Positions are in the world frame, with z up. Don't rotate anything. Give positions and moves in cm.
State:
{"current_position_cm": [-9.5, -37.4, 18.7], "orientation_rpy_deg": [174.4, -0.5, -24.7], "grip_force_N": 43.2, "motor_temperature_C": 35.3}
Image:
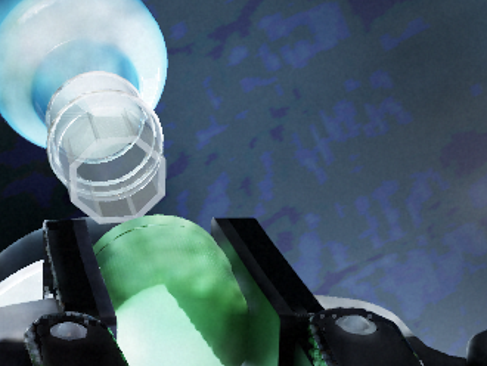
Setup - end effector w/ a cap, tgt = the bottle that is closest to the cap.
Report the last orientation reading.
[174.4, -0.5, -24.7]
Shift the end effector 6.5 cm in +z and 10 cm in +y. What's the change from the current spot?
[0.0, 10.0, 6.5]
